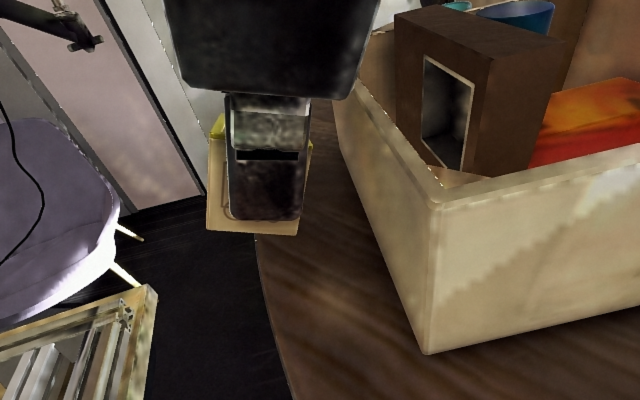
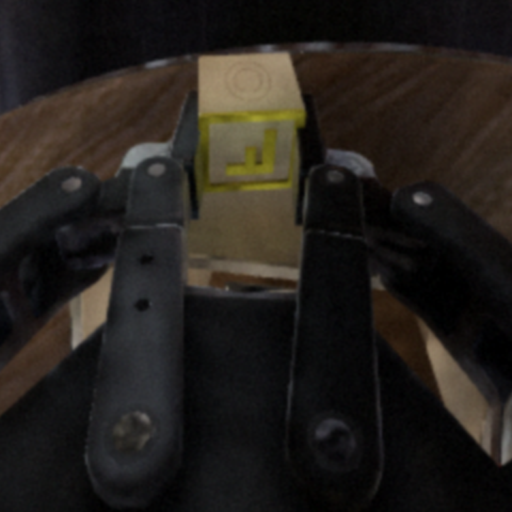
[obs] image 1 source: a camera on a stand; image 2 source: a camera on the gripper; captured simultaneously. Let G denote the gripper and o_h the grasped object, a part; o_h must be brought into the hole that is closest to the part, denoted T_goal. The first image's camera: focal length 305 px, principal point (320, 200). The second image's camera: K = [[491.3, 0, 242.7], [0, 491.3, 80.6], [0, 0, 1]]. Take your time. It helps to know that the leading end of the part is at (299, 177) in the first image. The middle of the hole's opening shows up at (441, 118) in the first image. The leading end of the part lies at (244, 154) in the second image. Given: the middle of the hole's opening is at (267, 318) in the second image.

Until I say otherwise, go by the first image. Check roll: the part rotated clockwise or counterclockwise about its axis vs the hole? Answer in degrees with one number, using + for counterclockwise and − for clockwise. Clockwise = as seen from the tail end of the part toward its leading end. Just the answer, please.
+12
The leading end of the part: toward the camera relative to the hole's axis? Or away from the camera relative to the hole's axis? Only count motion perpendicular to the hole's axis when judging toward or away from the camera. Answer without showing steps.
Toward
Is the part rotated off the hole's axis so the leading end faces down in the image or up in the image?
Down
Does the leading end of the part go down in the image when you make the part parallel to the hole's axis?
No
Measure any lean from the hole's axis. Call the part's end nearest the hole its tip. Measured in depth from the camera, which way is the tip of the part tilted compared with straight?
Away from the camera
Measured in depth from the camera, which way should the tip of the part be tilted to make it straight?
Toward the camera
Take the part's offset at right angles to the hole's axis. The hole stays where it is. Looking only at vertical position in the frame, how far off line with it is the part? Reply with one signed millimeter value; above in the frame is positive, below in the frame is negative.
-8.4 mm
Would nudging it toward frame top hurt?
No
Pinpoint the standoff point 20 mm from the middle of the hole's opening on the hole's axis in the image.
(388, 131)
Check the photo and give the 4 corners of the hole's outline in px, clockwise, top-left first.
(425, 58), (471, 87), (458, 180), (421, 138)
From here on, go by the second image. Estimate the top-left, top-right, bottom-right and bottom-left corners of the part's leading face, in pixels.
(199, 126), (282, 122), (297, 188), (200, 193)
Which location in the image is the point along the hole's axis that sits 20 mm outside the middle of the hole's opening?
(269, 264)
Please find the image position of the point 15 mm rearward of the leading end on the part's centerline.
(245, 118)
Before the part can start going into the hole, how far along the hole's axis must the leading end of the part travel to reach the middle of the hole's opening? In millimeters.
55.8 mm
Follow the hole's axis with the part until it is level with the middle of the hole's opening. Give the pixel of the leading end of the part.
(239, 308)
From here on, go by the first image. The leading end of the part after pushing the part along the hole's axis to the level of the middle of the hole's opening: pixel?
(453, 139)
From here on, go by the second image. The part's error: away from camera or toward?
Away from the camera.
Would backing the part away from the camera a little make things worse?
Yes
